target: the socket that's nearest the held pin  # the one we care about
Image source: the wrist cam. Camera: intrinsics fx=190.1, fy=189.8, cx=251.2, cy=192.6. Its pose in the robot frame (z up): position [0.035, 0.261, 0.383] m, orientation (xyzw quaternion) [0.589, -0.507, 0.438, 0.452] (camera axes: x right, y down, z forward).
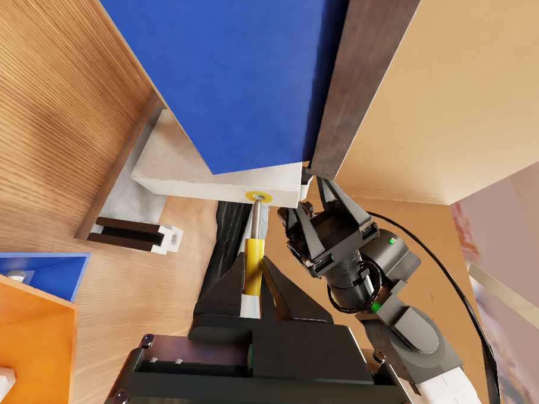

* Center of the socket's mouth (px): (258, 197)
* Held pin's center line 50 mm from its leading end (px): (253, 256)
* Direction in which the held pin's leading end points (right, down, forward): [0.09, -0.94, 0.34]
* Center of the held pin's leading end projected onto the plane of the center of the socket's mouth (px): (258, 197)
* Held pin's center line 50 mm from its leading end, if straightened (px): (249, 255)
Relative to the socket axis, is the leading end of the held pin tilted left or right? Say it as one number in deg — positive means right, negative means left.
-4.4
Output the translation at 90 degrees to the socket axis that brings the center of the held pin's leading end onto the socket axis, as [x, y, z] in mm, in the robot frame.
[0.0, -0.1, 0.2]
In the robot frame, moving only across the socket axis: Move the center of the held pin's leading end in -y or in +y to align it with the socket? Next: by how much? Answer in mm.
Unclear from this view: somewhere between 6.0 mm -y and 5.0 mm +y. A closer look or another angle would help.
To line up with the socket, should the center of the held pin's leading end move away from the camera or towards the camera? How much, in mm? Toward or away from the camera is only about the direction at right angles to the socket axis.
Unclear from this view: probably between 9.0 mm towards and 2.0 mm away. A closer look or another angle would help.
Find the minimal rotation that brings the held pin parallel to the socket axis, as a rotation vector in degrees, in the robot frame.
[-1, -4, -4]
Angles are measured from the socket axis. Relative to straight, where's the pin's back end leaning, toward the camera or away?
It's leaning away from the camera.
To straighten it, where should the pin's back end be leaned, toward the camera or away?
It should be leaned toward the camera.
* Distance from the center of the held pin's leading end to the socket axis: 0.2 mm
